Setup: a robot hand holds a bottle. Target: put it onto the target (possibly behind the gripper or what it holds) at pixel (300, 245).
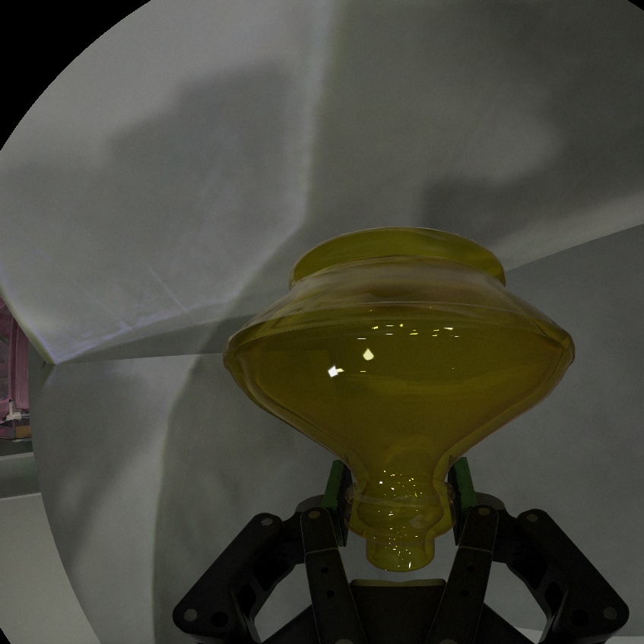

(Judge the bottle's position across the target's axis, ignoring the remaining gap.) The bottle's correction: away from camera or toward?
Toward the camera.
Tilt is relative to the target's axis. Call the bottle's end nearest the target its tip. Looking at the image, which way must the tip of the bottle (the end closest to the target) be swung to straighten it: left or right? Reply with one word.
left
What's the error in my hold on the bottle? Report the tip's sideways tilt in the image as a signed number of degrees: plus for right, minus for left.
11°
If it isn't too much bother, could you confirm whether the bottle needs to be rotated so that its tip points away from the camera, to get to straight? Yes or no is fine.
Yes
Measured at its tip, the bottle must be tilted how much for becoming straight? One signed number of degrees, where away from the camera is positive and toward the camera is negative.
+2°
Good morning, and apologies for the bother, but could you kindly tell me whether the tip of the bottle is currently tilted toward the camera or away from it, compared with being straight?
Toward
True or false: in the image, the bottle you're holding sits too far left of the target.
False
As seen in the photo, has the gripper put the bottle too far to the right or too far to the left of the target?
It has put it too far to the right.
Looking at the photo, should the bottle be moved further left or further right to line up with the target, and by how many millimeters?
Further left, 40.2 mm
